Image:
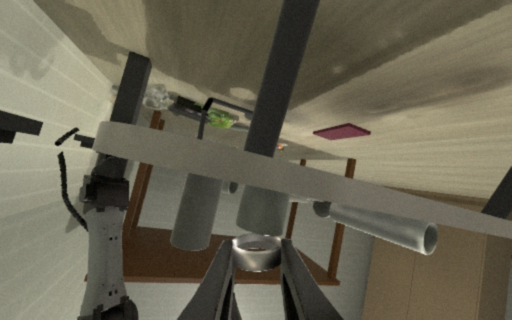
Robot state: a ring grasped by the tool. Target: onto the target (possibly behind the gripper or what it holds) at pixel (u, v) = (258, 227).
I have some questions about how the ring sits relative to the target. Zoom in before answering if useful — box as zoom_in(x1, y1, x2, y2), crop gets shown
zoom_in(210, 170, 320, 280)
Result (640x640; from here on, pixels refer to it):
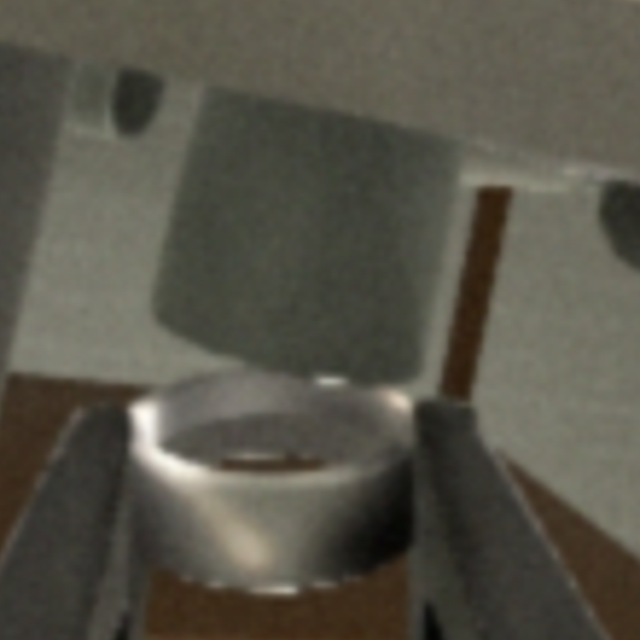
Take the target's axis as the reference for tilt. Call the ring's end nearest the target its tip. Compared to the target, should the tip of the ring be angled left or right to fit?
Right.
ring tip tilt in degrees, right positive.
-13
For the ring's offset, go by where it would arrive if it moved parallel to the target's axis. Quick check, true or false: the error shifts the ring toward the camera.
True
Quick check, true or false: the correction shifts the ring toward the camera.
False
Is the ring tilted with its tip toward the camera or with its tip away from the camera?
It's tilted 4° with its tip toward the camera.
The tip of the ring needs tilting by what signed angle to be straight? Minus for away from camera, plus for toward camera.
-4°
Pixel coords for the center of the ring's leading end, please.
x=272, y=417
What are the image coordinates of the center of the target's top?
x=284, y=335
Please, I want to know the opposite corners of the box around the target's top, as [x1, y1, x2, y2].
[147, 292, 422, 387]
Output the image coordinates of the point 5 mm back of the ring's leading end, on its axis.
x=272, y=476
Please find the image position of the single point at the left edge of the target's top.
x=148, y=302
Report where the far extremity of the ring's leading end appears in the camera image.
x=280, y=364
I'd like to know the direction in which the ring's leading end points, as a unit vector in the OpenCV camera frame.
[-0.01, -1.00, 0.03]
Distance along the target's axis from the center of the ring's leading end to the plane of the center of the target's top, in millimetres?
5 mm
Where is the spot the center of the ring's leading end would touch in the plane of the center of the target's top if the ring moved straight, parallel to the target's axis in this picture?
x=284, y=357
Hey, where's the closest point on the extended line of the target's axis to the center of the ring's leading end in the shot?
x=272, y=391
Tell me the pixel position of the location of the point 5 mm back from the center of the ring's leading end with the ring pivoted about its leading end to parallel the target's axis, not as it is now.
x=259, y=476
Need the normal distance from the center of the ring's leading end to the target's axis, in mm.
7
